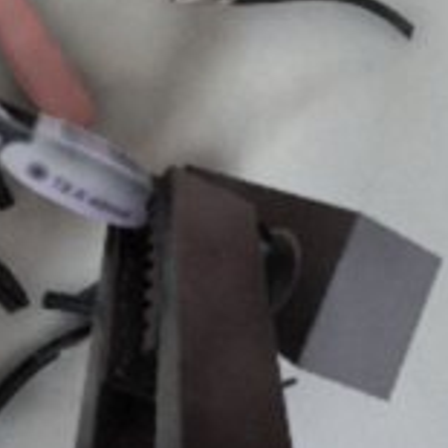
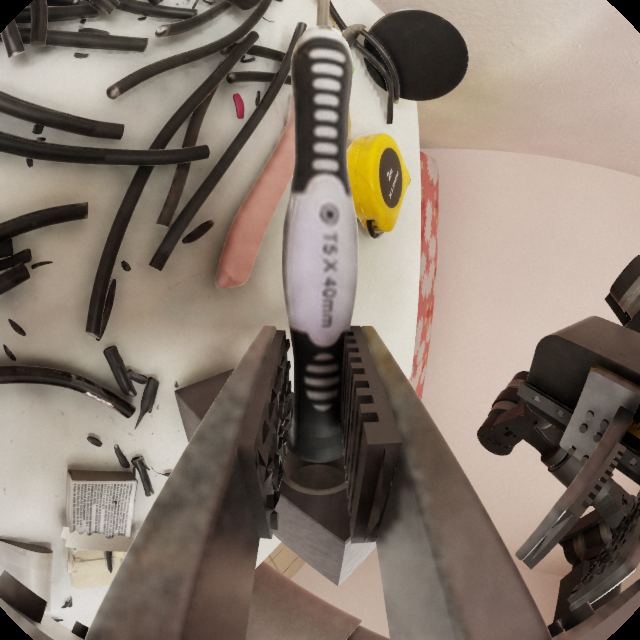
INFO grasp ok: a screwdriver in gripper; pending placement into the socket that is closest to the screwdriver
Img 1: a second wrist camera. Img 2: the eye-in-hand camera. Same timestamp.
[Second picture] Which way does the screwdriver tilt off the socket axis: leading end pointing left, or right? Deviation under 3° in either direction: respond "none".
none
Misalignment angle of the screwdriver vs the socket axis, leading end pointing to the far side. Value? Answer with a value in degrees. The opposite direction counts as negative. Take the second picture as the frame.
-1
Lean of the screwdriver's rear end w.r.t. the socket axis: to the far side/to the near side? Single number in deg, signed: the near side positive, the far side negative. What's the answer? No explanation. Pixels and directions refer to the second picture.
-1
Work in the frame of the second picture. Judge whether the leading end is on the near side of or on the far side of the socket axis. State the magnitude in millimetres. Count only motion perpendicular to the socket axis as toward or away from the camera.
far side, 2 mm
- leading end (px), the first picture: (249, 255)
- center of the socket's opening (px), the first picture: (266, 271)
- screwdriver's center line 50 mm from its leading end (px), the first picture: (70, 166)
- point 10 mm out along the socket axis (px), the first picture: (235, 257)
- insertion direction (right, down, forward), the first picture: [0.78, 0.44, 0.44]
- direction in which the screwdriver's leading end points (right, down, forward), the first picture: [0.78, 0.46, 0.42]
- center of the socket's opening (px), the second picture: (318, 462)
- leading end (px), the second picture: (318, 443)
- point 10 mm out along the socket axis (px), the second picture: (319, 436)
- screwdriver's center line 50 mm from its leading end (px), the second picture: (320, 249)
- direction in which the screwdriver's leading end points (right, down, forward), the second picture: [-0.01, 0.95, 0.30]
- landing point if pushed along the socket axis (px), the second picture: (318, 456)
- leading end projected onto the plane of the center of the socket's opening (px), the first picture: (265, 263)
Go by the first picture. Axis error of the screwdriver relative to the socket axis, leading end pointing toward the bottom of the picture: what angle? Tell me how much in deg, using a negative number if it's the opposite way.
+1
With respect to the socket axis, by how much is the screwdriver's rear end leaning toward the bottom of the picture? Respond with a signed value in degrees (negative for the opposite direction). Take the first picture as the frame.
-1
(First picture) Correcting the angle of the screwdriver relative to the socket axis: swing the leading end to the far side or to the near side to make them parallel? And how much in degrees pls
far side, 1°
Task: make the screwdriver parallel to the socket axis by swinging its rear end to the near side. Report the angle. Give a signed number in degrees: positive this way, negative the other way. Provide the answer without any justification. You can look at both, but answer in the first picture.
+1
